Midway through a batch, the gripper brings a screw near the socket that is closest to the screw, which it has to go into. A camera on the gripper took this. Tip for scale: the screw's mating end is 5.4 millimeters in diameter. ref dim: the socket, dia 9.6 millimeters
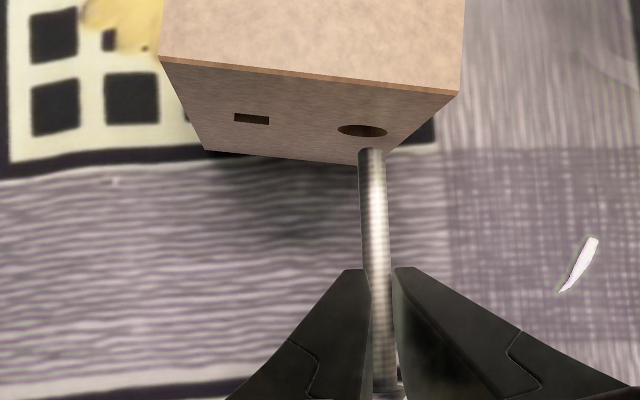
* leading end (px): (370, 149)
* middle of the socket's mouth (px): (362, 131)
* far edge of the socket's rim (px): (362, 136)
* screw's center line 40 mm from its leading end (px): (381, 355)
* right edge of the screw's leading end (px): (384, 148)
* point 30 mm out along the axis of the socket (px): (349, 289)
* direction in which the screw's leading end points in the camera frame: [-0.04, -0.99, 0.14]
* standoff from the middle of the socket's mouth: 2.4 mm
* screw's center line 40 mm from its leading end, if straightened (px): (354, 354)
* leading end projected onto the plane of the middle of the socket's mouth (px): (371, 137)
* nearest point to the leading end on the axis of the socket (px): (361, 143)

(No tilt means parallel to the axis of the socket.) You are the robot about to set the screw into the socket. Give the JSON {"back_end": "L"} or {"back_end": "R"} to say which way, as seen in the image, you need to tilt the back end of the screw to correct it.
{"back_end": "L"}

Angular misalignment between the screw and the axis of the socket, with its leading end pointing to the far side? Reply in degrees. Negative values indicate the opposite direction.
1

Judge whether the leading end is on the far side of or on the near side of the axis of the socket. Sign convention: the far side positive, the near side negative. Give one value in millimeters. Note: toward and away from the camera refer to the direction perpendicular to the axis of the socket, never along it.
5.0

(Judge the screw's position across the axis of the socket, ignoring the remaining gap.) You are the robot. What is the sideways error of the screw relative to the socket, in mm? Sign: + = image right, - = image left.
+1.9 mm
